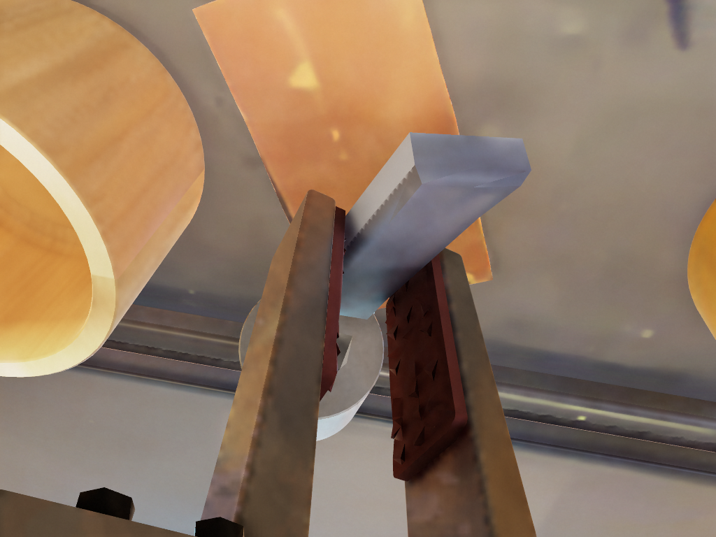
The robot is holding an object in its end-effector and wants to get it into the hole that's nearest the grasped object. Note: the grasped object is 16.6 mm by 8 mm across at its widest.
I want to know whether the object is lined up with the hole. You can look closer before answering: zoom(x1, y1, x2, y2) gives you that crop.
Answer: zoom(180, 110, 530, 460)
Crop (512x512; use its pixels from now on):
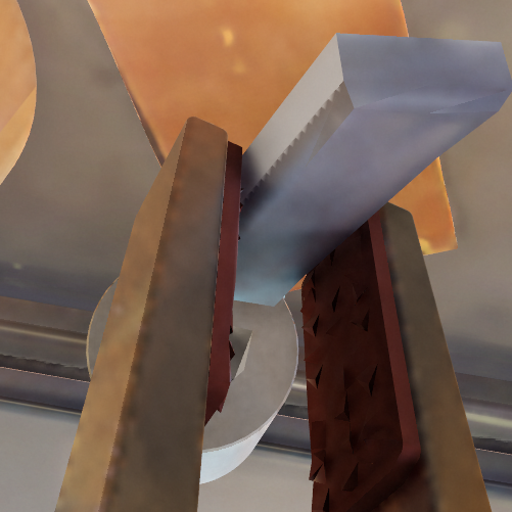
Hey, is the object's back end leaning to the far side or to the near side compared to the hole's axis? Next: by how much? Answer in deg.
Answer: 8° to the far side
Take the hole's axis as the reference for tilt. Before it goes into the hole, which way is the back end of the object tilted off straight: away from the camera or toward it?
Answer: The back end is tilted 8° away from the camera.
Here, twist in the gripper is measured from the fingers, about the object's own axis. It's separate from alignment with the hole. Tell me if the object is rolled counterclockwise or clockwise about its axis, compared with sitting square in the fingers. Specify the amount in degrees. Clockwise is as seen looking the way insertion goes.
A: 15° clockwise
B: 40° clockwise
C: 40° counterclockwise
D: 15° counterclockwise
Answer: D
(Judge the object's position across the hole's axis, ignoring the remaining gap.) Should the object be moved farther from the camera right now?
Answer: No
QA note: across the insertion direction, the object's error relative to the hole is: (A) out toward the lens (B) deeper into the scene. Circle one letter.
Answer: B
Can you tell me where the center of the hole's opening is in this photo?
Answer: [194, 344]
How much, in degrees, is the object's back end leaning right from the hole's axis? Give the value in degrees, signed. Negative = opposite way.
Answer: 17
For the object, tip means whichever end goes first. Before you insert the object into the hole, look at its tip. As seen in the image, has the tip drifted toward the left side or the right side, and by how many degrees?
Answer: The left side, 17 degrees
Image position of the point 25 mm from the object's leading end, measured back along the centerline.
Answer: [306, 194]
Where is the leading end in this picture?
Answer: [225, 280]
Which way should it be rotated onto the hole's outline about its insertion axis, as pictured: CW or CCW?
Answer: CW
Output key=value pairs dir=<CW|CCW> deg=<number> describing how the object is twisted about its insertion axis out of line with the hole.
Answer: dir=CCW deg=15
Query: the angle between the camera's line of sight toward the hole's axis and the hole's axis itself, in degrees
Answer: 18
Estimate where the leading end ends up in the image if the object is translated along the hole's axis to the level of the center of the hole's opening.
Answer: [214, 324]
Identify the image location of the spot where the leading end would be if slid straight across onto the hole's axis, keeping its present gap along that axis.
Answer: [202, 301]
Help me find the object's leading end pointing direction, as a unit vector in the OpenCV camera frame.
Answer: [-0.43, 0.46, 0.77]
